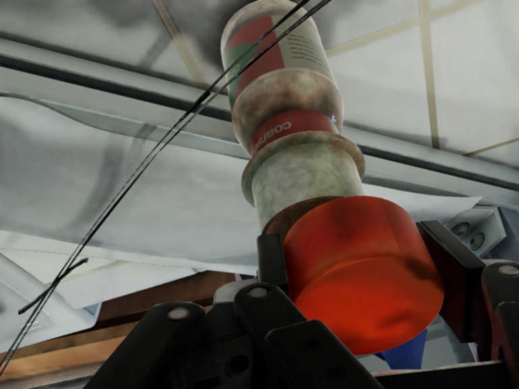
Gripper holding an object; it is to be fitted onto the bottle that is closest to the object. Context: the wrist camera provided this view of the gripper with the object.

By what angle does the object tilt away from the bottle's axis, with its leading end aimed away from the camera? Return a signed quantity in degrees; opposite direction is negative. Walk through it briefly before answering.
Leading end at x=349, y=248
20 mm back along its center line: x=364, y=297
If it were straight, that would be at x=366, y=306
The difference has a component of 6.8 px nearer to the camera
At about 1.56 px/mm, that's 6.8 / 1.56 = 4.4 mm
Its back end leans asin(4.4 / 20) = 13° that way, so its leading end points further from the camera
So: +13
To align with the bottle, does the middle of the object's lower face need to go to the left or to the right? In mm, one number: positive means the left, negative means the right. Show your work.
Leading end at x=349, y=248, bottle at x=317, y=232
Gap along the axis ≈ 10.4 mm
Pushed straight on, it lands at x=341, y=222
Its miss has a component of 25.9 px to the right
Scale that way ≈ 3.07 px/mm
Offset = 25.9 / 3.07 = 8.4 mm
So: +8.4
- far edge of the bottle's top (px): x=326, y=261
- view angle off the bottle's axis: 56°
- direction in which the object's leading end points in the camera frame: [-0.08, -0.62, 0.78]
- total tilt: 13°
